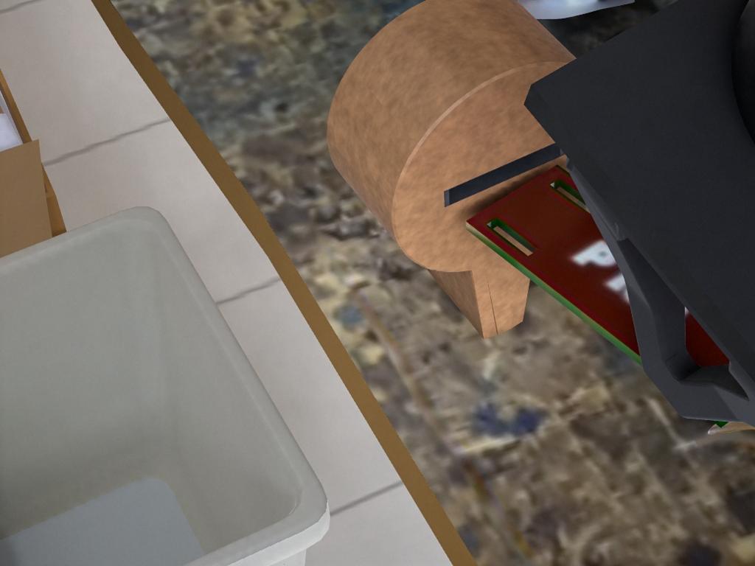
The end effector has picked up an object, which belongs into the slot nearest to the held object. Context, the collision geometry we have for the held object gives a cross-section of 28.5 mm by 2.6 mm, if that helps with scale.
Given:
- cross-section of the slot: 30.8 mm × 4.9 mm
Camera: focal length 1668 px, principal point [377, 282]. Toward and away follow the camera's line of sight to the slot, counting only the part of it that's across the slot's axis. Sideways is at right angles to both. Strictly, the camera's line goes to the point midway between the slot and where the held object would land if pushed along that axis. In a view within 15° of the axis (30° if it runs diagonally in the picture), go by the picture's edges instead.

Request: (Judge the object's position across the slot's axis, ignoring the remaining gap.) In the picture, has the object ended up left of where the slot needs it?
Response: Yes
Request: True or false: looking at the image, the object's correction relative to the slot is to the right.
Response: True
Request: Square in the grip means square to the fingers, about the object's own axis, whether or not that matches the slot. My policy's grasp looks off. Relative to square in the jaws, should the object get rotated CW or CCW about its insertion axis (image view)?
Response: CCW
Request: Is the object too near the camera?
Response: No
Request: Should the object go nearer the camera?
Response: Yes
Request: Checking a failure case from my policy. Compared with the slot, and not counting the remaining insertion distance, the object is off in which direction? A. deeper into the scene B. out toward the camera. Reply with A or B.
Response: A
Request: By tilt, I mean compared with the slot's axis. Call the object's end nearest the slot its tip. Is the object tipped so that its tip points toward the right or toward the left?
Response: Its tip points toward the left.
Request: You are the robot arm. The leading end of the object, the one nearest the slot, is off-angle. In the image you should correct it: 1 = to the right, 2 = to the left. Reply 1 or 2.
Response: 1
